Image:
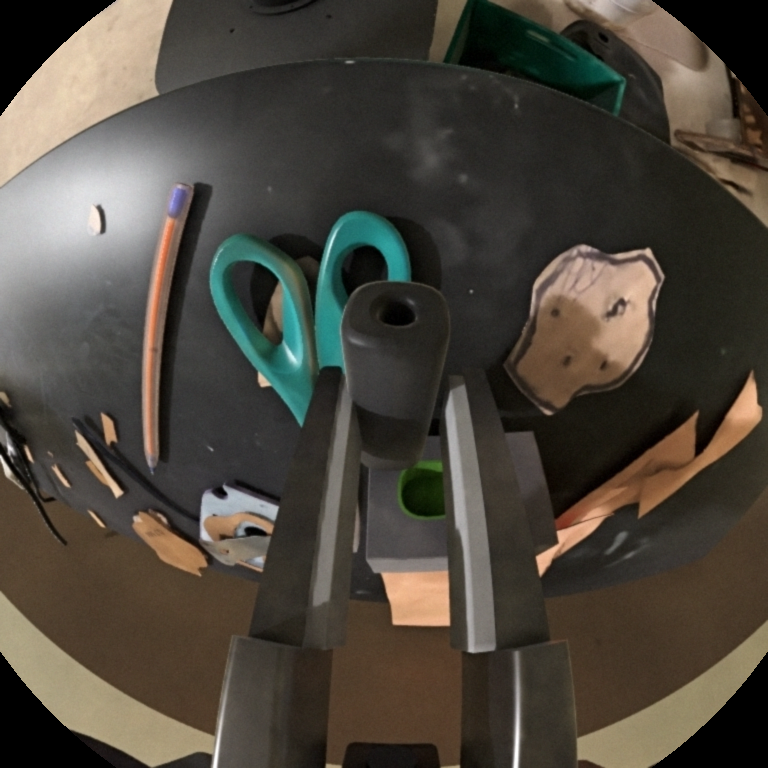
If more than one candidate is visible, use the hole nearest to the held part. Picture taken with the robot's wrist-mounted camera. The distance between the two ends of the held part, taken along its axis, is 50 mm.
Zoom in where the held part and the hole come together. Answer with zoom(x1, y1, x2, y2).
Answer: zoom(230, 230, 590, 590)
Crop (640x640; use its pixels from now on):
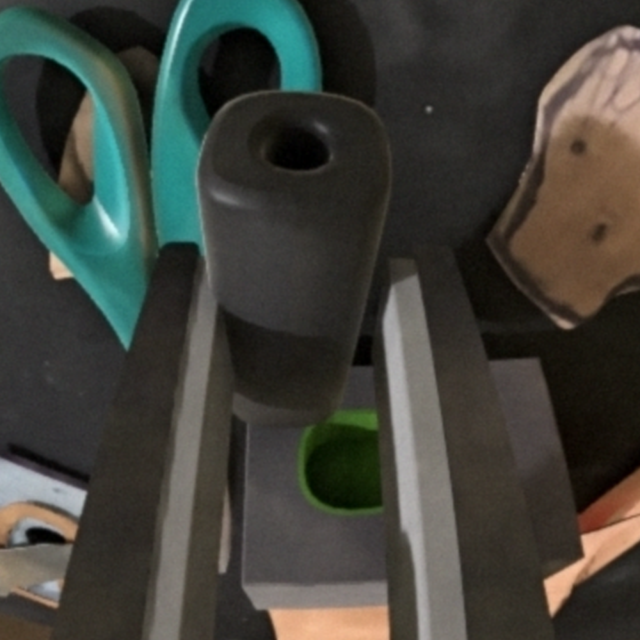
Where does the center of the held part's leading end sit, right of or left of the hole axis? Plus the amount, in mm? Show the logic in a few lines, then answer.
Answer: Leading end at (285, 379), hole at (361, 459)
Gap along the axis ≈ 16.9 mm
Pushed straight in, it lands at (288, 425)
Its miss has a component of 75.3 px left
Scale that way ≈ 5.62 px/mm
Offset = 75.3 / 5.62 = 13.4 mm
Final answer: left, 13.4 mm
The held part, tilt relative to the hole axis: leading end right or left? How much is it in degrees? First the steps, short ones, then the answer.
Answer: Leading end at (285, 379)
30 mm back along its center line: (293, 266)
If it were straight, that would be at (276, 246)
The difference has a component of 19.7 px right
At about 8.81 px/mm, that's 19.7 / 8.81 = 2.2 mm
Its rear end leans asin(2.2 / 30) = 4° that way, so its leading end points left
Final answer: left, 4°
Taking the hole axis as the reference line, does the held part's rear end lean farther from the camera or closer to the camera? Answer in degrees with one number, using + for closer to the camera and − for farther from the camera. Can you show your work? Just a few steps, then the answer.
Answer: Leading end at (285, 379)
30 mm back along its center line: (293, 266)
If it were straight, that would be at (276, 246)
The difference has a component of 18.6 px closer to the camera
At about 6.56 px/mm, that's 18.6 / 6.56 = 2.8 mm
Its rear end leans asin(2.8 / 30) = 5° that way, so its leading end points farther from the camera
Final answer: 5
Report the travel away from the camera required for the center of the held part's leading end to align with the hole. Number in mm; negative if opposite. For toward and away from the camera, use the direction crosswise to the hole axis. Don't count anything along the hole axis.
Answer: -5.9
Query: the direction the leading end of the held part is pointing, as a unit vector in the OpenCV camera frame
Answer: [-0.02, 0.57, 0.82]
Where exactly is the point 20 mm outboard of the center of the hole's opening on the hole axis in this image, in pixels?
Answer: (372, 408)
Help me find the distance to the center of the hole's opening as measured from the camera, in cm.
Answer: 10.2 cm
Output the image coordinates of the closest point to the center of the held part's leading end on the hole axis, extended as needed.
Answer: (370, 417)
